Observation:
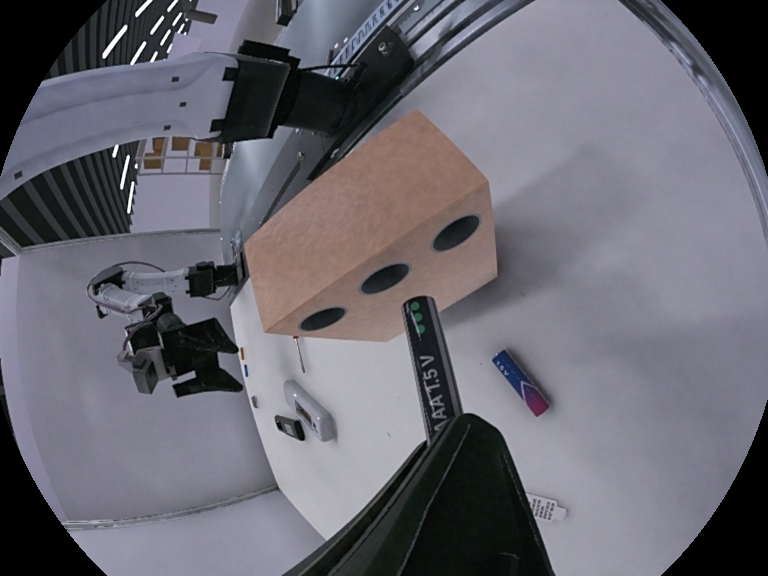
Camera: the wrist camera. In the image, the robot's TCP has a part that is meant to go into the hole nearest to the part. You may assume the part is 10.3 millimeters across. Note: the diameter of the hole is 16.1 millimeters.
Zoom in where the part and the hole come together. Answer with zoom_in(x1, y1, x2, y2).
zoom_in(270, 190, 510, 430)
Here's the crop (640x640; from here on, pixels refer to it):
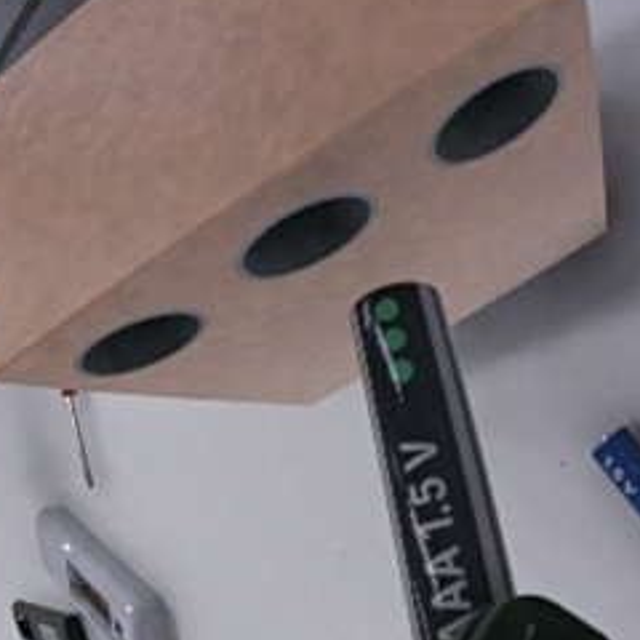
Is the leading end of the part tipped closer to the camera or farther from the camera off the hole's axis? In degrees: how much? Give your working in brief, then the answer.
If it were straight, the part would be seen about 75° from end-on
It's seen about 61° from end-on
Its back end leans 75 - 61 = 14° closer to the camera, so its leading end points farther from the camera
Answer: Farther, 14°
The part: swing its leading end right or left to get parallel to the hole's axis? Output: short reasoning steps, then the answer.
Leading end at (394, 302)
30 mm back along its center line: (456, 573)
If it were straight, that would be at (522, 549)
The difference has a component of 69.6 px left
At about 10.22 px/mm, that's 69.6 / 10.22 = 6.8 mm
Its back end leans asin(6.8 / 30) = 13° that way, so its leading end points right
Answer: Left
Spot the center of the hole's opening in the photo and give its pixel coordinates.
(307, 238)
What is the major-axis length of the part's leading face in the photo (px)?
94 px
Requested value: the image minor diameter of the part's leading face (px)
45 px
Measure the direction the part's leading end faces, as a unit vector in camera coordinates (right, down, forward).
[-0.14, -0.82, 0.55]
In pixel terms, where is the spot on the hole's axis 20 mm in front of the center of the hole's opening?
(386, 393)
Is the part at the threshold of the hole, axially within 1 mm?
No
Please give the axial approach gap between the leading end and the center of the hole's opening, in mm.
11.5 mm
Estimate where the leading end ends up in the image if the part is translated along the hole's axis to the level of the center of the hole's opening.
(349, 217)
